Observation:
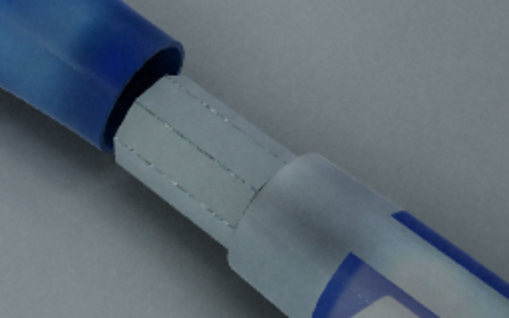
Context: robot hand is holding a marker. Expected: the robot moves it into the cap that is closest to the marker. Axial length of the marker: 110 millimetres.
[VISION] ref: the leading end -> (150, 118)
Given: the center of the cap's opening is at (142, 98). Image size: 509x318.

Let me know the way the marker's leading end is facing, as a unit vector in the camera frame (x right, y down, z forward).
[-0.66, -0.52, 0.53]
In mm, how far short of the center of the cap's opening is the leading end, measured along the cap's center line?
2.1 mm
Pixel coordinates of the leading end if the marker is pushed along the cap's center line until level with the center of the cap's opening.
(136, 109)
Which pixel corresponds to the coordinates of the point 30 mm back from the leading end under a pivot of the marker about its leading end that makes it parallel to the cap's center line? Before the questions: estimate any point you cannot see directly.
(366, 268)
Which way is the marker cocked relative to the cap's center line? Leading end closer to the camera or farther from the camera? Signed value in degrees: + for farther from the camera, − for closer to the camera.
5.9
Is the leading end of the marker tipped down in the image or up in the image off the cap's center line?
Up
